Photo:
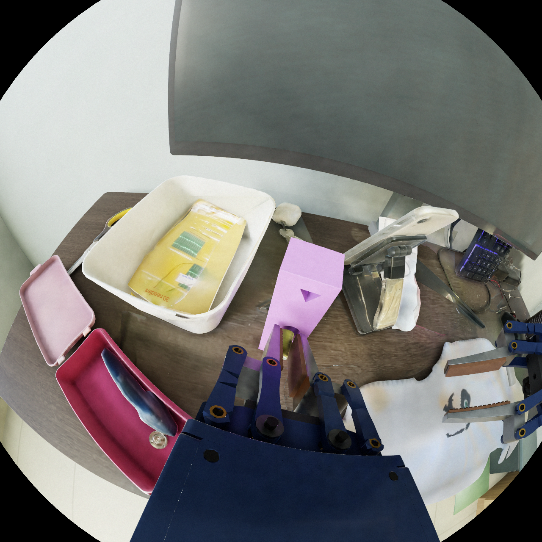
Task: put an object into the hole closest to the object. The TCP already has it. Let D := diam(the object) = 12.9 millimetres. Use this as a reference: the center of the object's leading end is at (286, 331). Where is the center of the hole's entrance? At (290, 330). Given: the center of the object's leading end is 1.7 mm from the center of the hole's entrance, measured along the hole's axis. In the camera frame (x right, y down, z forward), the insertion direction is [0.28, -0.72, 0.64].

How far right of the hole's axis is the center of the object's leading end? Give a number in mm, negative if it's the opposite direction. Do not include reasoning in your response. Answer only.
-3

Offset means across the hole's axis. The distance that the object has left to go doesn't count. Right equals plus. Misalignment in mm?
-3 mm

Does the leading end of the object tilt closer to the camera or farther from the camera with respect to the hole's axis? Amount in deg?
closer, 7°

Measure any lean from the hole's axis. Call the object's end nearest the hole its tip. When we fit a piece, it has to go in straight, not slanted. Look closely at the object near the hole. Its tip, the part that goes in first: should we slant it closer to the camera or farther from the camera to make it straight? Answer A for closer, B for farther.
B
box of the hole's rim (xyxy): [281, 325, 300, 335]
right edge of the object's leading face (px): (294, 333)
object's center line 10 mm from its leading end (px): (283, 342)
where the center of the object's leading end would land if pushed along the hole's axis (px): (287, 329)
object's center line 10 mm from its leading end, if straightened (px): (283, 342)
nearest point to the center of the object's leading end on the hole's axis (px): (290, 332)
